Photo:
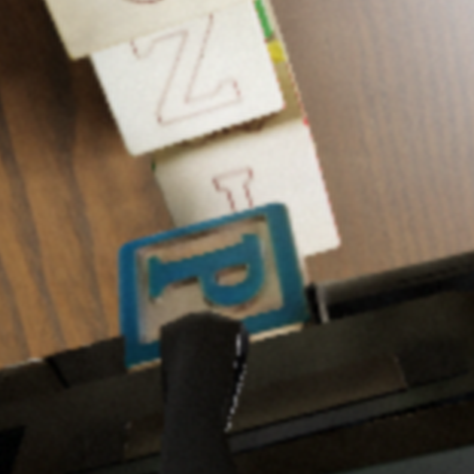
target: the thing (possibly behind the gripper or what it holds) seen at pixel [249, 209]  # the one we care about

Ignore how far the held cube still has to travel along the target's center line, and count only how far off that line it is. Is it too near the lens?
No
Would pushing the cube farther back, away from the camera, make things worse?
Yes
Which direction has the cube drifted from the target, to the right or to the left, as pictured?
It has drifted to the left.
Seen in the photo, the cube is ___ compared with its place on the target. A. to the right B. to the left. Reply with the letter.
B
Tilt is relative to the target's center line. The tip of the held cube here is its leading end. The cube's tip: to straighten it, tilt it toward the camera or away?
Away, by 8°.
